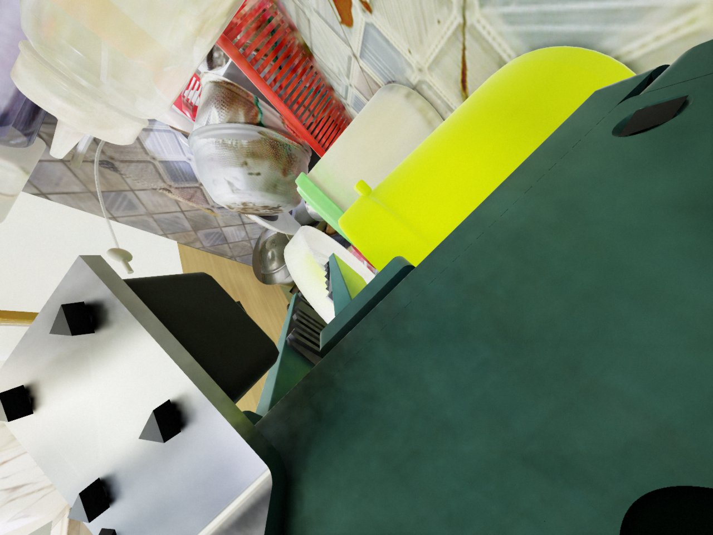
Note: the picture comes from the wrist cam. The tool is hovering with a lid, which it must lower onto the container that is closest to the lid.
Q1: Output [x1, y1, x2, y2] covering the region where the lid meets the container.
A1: [230, 130, 500, 400]
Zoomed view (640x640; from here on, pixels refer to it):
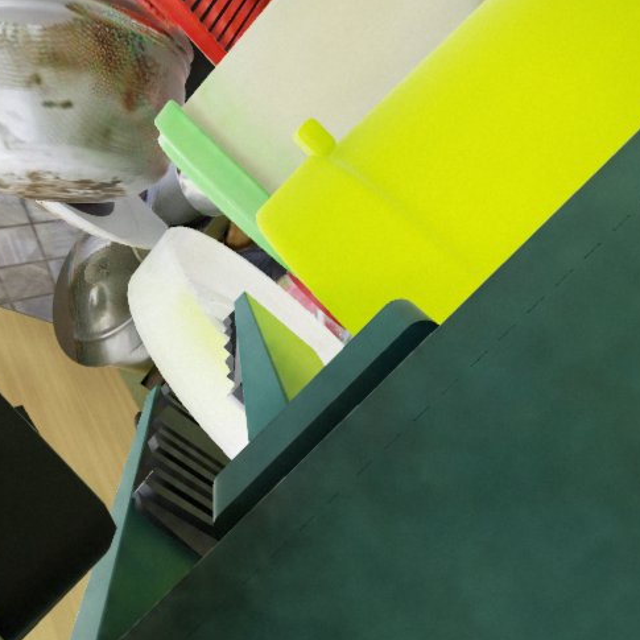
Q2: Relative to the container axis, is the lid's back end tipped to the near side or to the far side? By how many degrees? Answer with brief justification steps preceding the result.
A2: Leading end at [323, 360]
10 mm back along its center line: [302, 380]
If it were straight, that would be at [302, 381]
The difference has a component of 0.0 px to the far side
At about 0.71 px/mm, that's 0.0 / 0.71 = 0.0 mm
Its back end leans asin(0.0 / 10) = 0° that way
Final answer: 0 deg
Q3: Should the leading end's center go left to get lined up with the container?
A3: no
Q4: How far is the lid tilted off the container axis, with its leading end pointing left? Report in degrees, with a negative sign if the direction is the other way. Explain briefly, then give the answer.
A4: Leading end at [323, 360]
10 mm back along its center line: [302, 380]
If it were straight, that would be at [302, 381]
The difference has a component of 0.2 px left
At about 3.01 px/mm, that's 0.2 / 3.01 = 0.1 mm
Its back end leans asin(0.1 / 10) = 1° that way, so its leading end points right
Final answer: -1
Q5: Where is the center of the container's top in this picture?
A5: [399, 354]
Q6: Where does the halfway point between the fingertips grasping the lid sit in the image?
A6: [232, 374]
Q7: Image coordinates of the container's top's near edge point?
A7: [395, 379]
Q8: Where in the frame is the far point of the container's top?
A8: [401, 342]
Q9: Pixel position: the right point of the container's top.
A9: [549, 499]
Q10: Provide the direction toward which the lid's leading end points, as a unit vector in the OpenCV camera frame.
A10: [0.69, -0.71, -0.17]
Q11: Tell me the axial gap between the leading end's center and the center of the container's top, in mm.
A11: 19.1
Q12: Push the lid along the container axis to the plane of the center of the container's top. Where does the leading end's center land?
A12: [364, 318]
